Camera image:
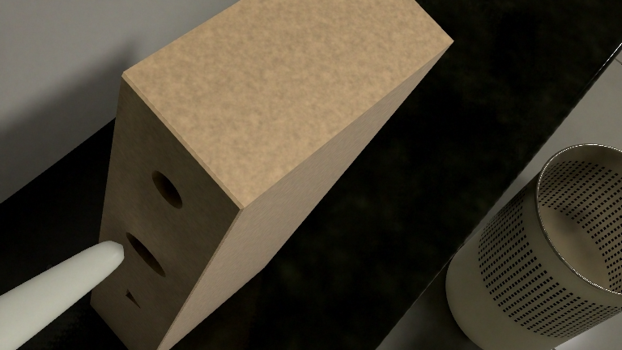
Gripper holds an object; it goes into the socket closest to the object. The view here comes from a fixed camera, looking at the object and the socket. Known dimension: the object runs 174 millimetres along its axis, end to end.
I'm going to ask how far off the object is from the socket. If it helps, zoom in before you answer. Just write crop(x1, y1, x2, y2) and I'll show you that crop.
crop(0, 130, 220, 350)
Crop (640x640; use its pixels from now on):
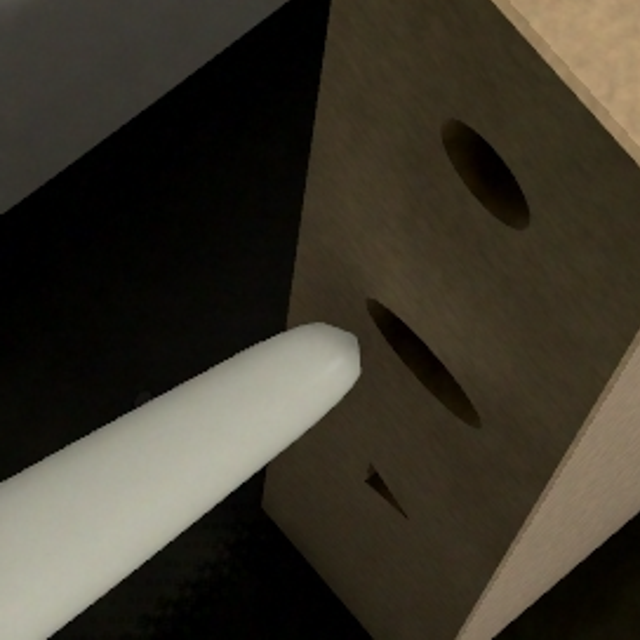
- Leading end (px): [353, 338]
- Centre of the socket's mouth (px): [422, 363]
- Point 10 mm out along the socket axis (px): [321, 441]
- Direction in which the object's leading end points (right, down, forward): [0.62, -0.46, 0.63]
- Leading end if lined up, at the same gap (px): [395, 384]
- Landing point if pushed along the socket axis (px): [381, 317]
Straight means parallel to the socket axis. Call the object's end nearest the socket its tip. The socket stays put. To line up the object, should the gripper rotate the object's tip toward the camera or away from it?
Rotate the tip 11° toward the camera.
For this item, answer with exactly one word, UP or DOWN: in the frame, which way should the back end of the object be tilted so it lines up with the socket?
DOWN
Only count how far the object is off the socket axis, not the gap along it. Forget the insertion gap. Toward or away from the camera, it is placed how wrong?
Too far away from the camera
